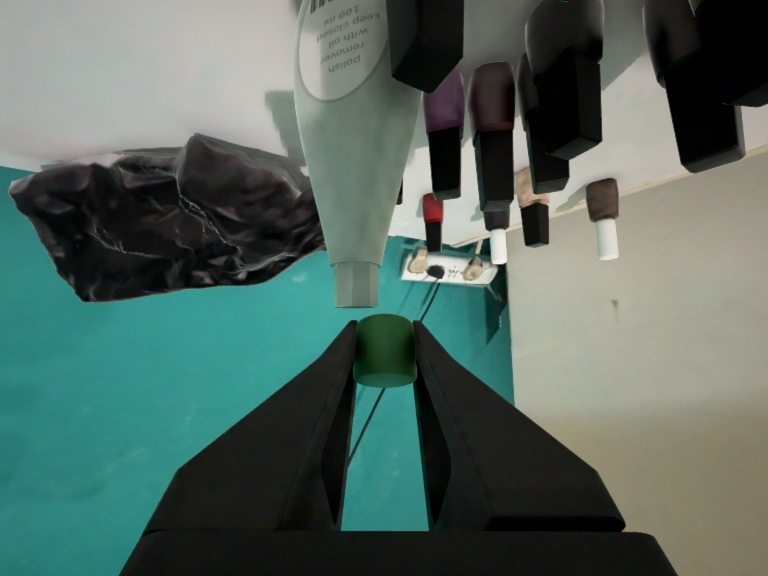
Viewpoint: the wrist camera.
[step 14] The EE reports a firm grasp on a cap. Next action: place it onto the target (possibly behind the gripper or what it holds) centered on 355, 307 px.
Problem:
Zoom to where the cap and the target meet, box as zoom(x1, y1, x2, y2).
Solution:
zoom(310, 250, 490, 430)
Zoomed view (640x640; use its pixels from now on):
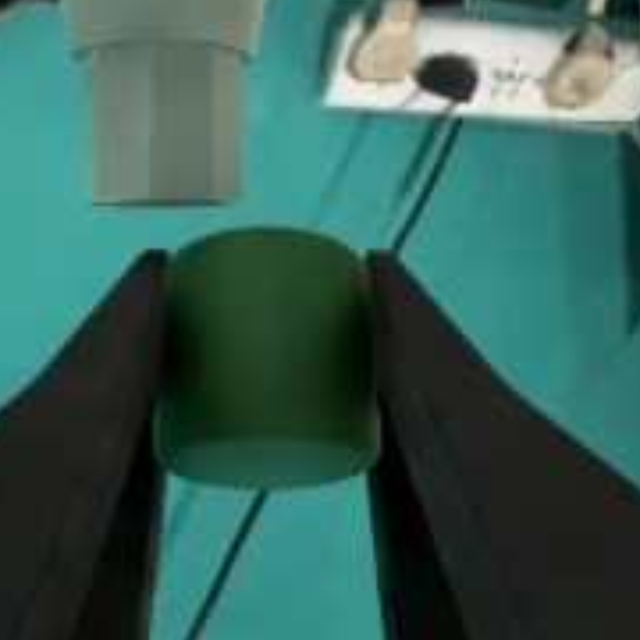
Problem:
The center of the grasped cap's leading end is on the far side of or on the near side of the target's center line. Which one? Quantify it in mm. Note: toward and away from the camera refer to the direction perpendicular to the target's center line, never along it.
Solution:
Hard to tell from this view: probably between 9 mm to the near side and 15 mm to the far side. A closer look or another angle would help.
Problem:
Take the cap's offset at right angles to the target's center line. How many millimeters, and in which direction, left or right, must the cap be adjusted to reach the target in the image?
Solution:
12 mm, left
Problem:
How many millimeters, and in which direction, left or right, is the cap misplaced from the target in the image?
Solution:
12 mm, right
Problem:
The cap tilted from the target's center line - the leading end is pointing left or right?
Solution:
Right
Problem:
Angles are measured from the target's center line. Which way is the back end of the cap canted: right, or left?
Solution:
It's canted left.
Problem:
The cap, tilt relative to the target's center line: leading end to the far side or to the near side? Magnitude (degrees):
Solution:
26 degrees to the far side
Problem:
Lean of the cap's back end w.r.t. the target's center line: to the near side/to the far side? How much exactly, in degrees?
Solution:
26 degrees to the near side
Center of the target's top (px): (163, 204)
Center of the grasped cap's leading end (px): (265, 267)
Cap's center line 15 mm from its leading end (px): (266, 398)
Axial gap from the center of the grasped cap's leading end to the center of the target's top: 7 mm
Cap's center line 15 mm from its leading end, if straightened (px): (267, 404)
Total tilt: 26 degrees
